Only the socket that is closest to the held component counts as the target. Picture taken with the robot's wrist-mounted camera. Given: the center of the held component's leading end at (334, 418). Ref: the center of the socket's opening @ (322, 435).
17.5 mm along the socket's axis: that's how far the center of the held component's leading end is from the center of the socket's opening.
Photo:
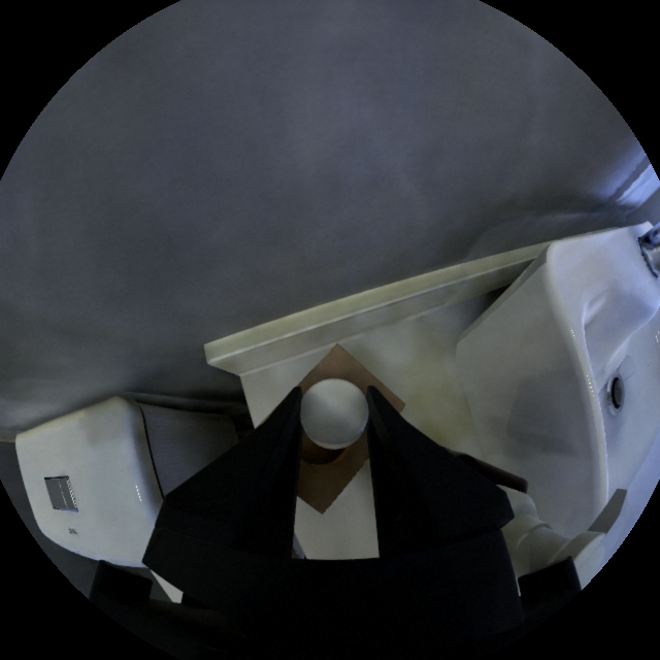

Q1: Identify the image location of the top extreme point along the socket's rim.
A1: (322, 404)
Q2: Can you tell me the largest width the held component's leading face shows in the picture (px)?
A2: 63 px
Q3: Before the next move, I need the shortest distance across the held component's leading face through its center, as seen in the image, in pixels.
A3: 60 px
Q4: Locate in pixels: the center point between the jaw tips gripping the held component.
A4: (334, 396)
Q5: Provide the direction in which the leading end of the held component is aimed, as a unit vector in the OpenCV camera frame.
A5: [0.02, 0.57, 0.82]
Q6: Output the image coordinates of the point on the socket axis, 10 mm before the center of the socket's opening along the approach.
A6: (326, 435)
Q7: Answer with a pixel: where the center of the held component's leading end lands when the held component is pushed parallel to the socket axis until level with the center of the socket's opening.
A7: (325, 421)
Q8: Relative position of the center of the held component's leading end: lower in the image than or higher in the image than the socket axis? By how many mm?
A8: higher, 8.1 mm
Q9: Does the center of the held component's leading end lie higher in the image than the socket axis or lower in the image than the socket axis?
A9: higher
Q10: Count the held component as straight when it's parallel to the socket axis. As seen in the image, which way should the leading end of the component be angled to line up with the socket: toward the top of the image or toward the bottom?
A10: top
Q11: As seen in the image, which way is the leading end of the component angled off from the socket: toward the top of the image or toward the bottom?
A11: bottom
